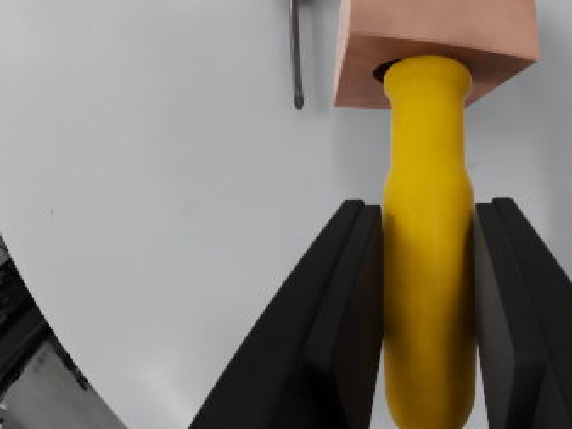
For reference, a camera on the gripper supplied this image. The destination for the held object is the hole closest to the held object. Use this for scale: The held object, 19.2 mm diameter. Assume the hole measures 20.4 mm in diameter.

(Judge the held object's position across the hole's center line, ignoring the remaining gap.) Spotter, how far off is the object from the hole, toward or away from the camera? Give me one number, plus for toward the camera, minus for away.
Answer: +3.4 mm

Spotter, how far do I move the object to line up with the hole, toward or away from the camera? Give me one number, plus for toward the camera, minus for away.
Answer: -3.4 mm

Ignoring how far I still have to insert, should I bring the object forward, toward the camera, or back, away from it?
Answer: I should bring it back.

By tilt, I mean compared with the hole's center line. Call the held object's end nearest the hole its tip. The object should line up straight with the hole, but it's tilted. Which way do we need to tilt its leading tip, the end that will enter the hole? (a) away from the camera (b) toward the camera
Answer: b

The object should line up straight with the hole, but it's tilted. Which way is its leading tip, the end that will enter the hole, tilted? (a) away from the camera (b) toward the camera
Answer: a

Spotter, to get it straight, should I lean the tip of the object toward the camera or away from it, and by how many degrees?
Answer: Toward the camera, 10°

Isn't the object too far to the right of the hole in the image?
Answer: Yes
